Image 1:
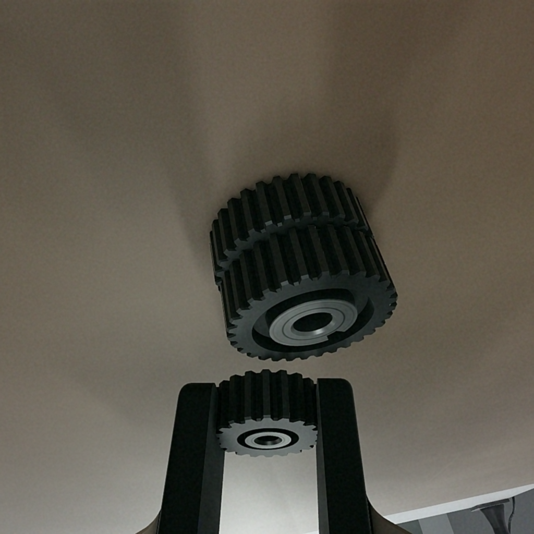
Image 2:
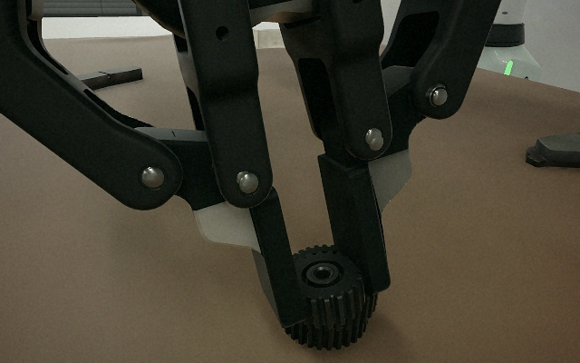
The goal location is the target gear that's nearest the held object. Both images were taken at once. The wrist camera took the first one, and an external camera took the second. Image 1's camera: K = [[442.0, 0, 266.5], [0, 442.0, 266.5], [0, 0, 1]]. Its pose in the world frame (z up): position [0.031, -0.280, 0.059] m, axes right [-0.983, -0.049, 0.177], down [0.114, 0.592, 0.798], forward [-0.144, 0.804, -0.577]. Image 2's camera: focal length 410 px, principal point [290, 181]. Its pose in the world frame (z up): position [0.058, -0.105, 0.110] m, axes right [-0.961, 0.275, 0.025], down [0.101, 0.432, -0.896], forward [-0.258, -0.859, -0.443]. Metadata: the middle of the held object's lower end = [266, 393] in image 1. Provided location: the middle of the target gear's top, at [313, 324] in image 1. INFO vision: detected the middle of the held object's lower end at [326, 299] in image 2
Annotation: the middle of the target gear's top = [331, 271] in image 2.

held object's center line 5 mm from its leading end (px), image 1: [267, 417]
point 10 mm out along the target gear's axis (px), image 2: [333, 246]
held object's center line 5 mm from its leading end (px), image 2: [324, 286]
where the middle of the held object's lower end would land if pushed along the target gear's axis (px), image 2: [325, 313]
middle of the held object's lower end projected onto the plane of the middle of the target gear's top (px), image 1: [262, 370]
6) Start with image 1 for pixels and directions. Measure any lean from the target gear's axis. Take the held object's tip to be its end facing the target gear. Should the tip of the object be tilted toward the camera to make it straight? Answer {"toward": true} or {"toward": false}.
{"toward": true}
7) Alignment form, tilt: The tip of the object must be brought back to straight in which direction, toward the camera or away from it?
The tip must be brought back 6° toward the camera.
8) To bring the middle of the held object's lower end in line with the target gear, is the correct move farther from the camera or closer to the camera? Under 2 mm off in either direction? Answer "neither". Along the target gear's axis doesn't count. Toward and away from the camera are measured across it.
closer
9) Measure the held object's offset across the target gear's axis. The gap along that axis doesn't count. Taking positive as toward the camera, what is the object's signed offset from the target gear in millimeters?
-16.1 mm
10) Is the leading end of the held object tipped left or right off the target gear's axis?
right
